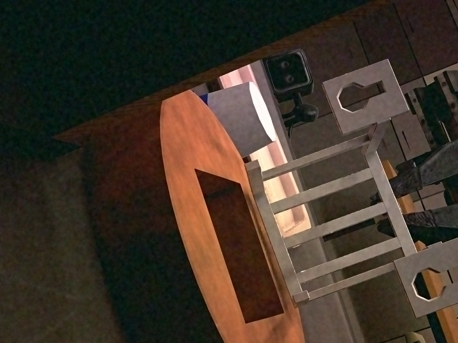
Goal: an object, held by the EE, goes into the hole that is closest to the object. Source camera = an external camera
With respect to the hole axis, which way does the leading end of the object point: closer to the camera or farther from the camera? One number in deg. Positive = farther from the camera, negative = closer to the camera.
-13
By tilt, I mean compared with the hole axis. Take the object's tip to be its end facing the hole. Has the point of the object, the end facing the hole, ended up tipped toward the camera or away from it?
Toward the camera
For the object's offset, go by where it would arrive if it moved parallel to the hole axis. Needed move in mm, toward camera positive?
11.6 mm
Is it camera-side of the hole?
No.
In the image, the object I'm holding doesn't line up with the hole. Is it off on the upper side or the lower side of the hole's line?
lower
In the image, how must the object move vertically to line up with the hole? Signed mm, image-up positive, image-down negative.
+2.6 mm
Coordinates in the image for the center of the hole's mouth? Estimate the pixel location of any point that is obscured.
x=242, y=246
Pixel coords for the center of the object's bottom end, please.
x=270, y=241
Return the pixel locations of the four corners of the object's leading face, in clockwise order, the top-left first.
x=243, y=163, x=295, y=303, x=294, y=309, x=250, y=190
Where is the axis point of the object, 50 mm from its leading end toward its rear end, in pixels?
x=365, y=207
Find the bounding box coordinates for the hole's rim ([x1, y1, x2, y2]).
[194, 168, 284, 323]
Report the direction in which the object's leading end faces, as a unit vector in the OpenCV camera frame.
[-0.94, 0.34, 0.00]
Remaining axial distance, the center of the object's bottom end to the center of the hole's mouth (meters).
0.0115 m
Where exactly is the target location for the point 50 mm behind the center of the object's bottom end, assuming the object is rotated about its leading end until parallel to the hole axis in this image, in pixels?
x=365, y=206
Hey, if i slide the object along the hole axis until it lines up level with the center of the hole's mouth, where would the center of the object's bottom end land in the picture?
x=249, y=249
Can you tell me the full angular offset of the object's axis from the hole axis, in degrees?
13°
